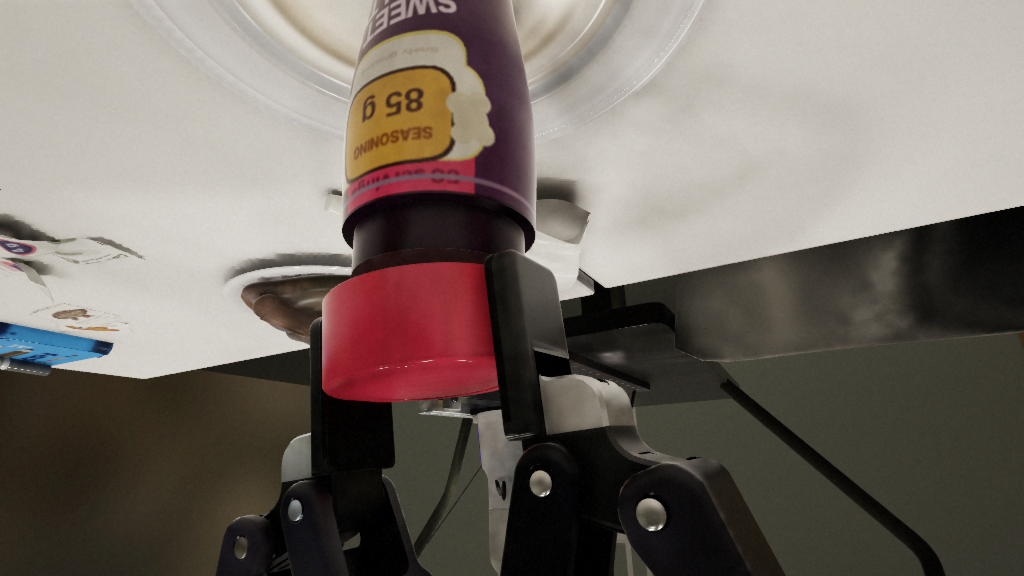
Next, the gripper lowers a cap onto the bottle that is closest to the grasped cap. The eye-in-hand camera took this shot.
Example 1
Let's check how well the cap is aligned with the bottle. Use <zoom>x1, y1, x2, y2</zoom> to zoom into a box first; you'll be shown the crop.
<zoom>230, 90, 640, 500</zoom>
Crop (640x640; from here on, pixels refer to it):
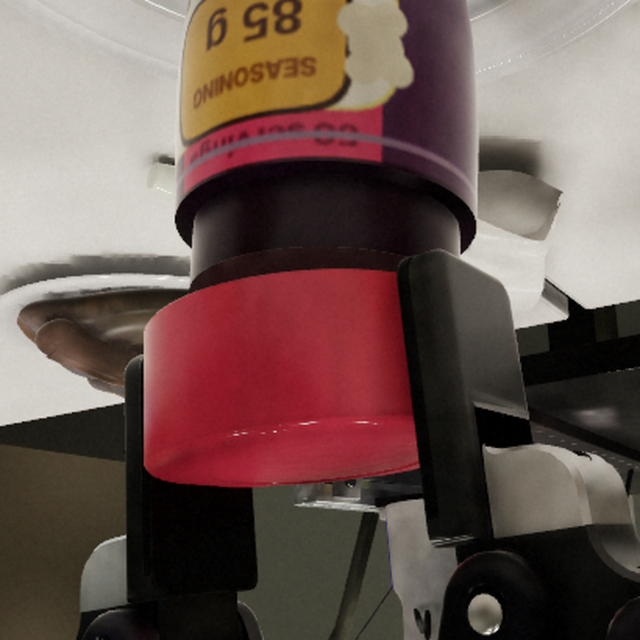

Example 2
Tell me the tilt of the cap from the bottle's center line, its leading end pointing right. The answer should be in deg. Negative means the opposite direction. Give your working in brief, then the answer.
Leading end at (313, 329)
20 mm back along its center line: (322, 458)
If it were straight, that would be at (311, 459)
The difference has a component of 11.8 px right
At about 6.87 px/mm, that's 11.8 / 6.87 = 1.7 mm
Its back end leans asin(1.7 / 20) = 5° that way, so its leading end points left
Answer: -5

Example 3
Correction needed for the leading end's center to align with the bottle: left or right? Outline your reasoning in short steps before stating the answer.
Leading end at (313, 329), bottle at (328, 300)
Gap along the axis ≈ 4.7 mm
Pushed straight on, it lands at (314, 301)
Its miss has a component of 13.8 px left
Scale that way ≈ 6.44 px/mm
Offset = 13.8 / 6.44 = 2.1 mm
Answer: Right

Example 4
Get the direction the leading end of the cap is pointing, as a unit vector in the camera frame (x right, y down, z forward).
[-0.12, -0.94, 0.32]
